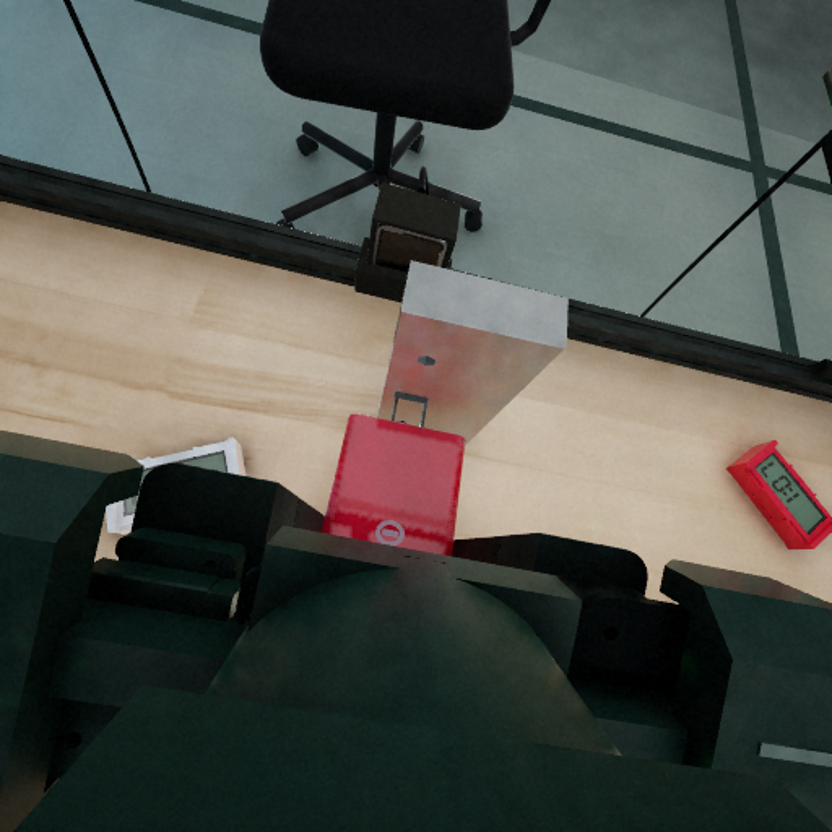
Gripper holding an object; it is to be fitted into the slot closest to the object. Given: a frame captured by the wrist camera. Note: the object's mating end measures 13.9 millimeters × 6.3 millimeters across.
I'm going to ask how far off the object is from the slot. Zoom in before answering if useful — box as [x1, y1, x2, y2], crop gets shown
[310, 360, 480, 530]
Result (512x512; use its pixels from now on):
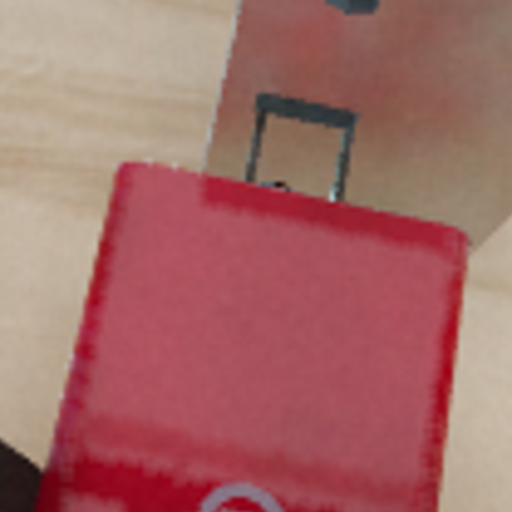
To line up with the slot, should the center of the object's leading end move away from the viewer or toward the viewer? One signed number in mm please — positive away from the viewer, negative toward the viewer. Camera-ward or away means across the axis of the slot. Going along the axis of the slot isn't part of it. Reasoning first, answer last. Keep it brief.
Leading end at (304, 122), slot at (306, 111)
Gap along the axis ≈ 0.4 mm
Pushed straight in, it lands at (305, 119)
Its miss has a component of 8.3 px away from the viewer
Scale that way ≈ 2.72 px/mm
Offset = 8.3 / 2.72 = 3.1 mm
Answer: -3.1
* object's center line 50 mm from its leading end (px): (242, 468)
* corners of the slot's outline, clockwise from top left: (258, 91), (361, 113), (352, 131), (252, 110)
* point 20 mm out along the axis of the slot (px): (283, 244)
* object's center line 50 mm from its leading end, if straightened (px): (244, 470)
